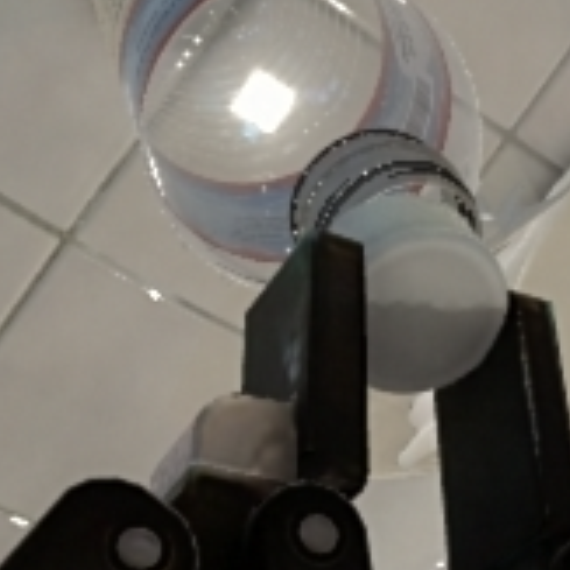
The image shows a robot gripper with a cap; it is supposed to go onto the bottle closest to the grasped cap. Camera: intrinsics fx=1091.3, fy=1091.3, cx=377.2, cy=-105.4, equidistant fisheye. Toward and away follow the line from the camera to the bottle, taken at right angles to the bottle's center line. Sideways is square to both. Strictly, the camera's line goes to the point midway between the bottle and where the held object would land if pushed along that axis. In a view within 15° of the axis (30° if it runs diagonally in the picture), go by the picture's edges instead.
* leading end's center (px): [394, 276]
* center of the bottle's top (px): [408, 253]
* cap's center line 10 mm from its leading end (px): [415, 308]
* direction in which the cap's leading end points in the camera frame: [-0.27, -0.11, 0.96]
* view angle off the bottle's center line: 34.4 degrees
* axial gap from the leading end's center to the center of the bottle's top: 3 mm
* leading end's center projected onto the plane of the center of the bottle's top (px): [386, 267]
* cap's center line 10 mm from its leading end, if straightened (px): [419, 310]

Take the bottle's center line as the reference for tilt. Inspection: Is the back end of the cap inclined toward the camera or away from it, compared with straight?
The back end is inclined 3.9° toward the camera.

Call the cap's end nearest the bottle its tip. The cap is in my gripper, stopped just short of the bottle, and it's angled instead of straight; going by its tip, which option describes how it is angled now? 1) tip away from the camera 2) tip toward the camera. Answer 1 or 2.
1

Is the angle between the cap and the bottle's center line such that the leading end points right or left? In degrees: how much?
right, 1.4 degrees
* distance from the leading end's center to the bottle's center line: 4 mm
